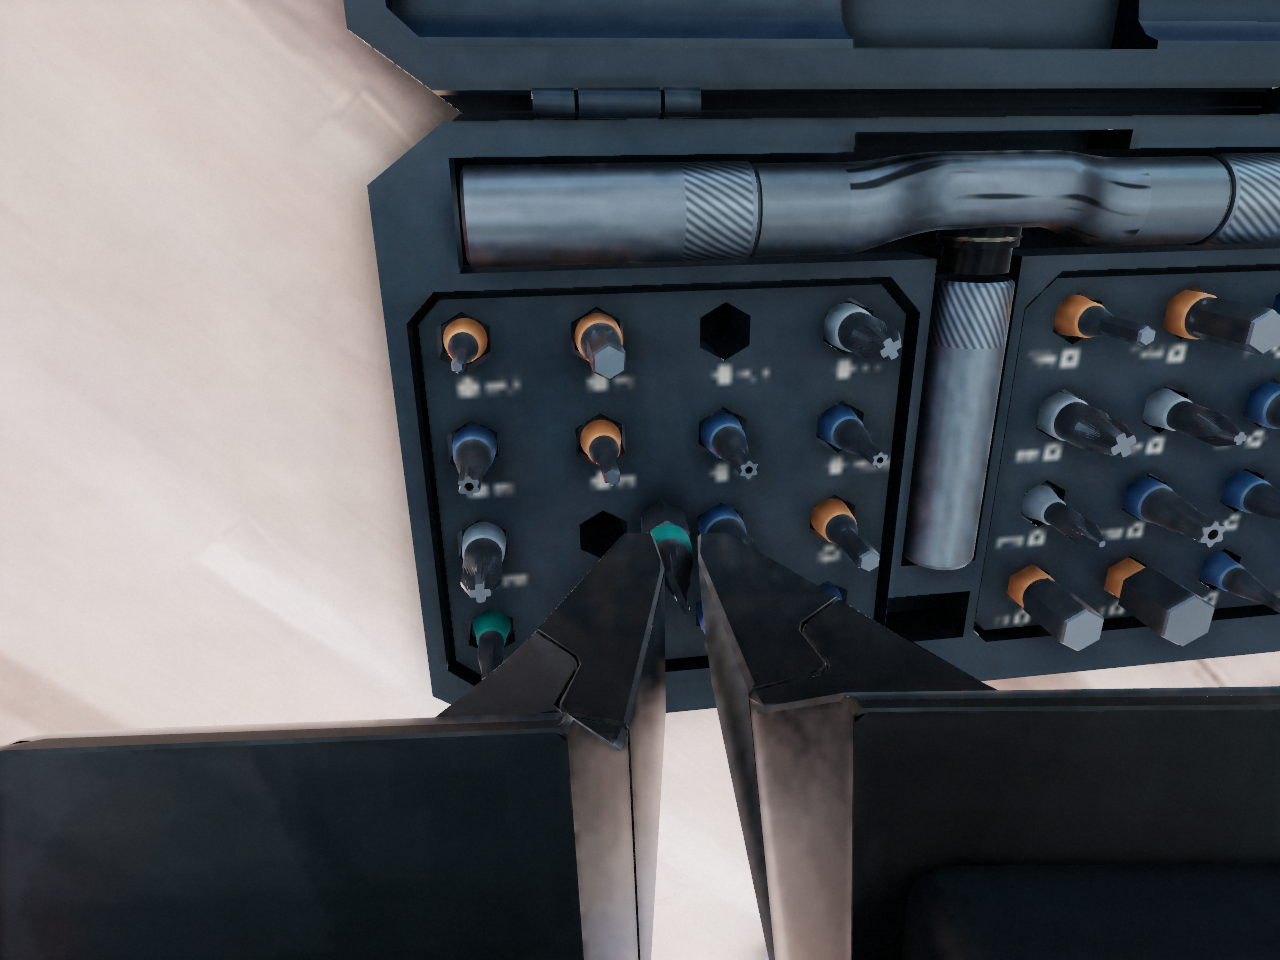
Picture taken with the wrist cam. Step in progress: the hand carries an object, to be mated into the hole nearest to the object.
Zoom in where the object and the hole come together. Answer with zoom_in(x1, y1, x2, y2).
zoom_in(530, 450, 790, 710)
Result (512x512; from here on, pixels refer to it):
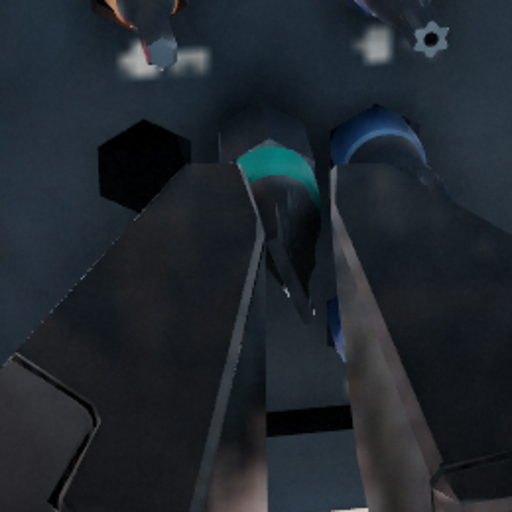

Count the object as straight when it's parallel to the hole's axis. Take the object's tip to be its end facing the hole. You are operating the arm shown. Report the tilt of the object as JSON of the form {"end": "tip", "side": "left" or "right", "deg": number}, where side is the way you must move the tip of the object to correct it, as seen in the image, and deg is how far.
{"end": "tip", "side": "left", "deg": 3}

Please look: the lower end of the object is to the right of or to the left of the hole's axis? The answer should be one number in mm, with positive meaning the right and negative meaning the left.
9

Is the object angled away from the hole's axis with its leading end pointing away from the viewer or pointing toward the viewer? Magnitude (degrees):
Away, 7°

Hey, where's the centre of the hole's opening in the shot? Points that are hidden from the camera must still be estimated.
(145, 167)

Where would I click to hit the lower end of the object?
(260, 144)

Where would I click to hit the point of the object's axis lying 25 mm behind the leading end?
(290, 277)

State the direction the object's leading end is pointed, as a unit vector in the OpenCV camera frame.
[-0.05, -0.27, 0.96]

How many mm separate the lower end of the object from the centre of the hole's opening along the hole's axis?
2 mm

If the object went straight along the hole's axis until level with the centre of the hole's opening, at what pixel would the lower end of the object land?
(256, 136)

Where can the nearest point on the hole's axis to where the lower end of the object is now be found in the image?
(147, 176)
